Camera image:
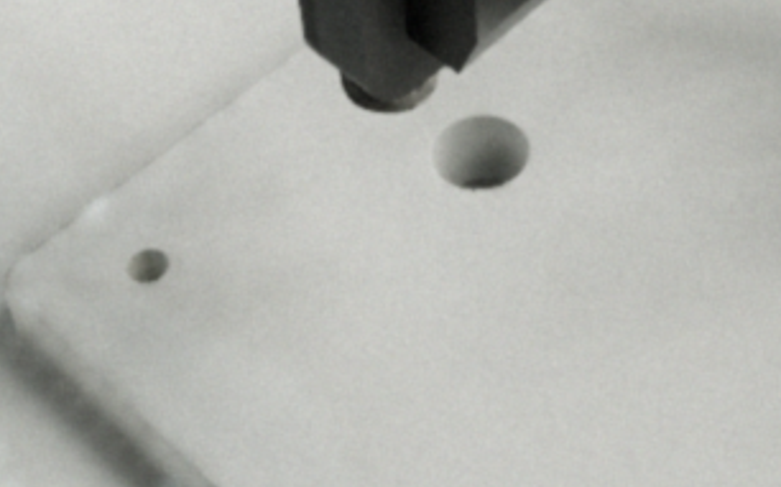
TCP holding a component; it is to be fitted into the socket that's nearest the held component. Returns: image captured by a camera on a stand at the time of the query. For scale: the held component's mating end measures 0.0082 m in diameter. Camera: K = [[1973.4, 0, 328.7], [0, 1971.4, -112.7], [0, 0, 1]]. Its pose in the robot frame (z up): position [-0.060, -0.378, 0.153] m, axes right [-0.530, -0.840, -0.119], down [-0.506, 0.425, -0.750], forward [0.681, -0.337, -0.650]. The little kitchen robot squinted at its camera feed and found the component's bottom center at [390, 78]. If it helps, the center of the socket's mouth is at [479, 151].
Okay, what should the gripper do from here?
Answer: Tilt the component's top 6° away from the camera, pivoting on its bottom. Move the component 7.0 mm right and 7.6 mm away from the camera. Then guide it straight in.

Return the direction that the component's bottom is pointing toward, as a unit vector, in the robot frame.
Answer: [0.09, -0.04, -1.00]

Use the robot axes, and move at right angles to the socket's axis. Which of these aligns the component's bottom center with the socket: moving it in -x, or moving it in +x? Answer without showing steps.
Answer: +x

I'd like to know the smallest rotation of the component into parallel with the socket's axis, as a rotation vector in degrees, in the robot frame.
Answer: [3, 5, 0]

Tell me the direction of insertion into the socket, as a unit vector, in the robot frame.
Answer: [0.00, 0.00, -1.00]
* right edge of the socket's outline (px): [527, 145]
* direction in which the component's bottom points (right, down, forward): [0.11, 0.68, 0.72]
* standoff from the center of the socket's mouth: 19.0 mm
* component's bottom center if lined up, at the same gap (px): [464, 5]
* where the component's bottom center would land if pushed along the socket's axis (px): [411, 223]
